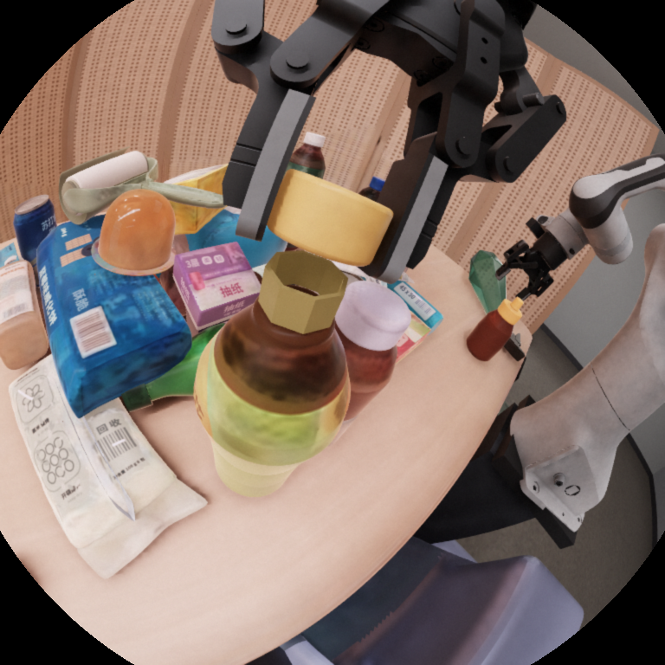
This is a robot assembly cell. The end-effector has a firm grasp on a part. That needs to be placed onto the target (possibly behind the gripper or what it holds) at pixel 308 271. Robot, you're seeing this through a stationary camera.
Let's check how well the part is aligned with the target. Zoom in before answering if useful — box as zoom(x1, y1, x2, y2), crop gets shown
zoom(200, 180, 370, 350)
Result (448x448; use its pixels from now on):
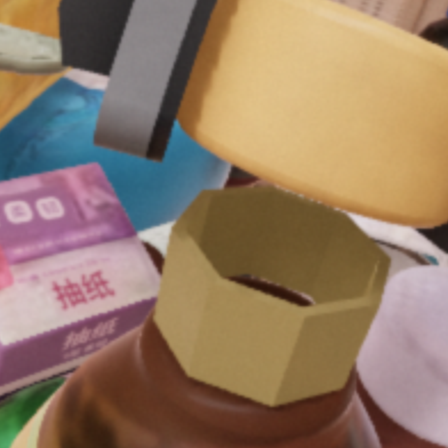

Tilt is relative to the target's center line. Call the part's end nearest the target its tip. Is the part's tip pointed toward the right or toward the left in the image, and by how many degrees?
Toward the left, 4°

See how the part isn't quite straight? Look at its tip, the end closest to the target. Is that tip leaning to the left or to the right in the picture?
Left

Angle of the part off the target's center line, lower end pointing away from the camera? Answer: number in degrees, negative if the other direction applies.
-12
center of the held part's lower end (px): (312, 163)
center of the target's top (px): (286, 242)
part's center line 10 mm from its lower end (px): (350, 75)
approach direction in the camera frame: [-0.32, 0.68, 0.66]
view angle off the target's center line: 59°
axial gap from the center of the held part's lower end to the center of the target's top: 10.0 mm
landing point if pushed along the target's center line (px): (286, 240)
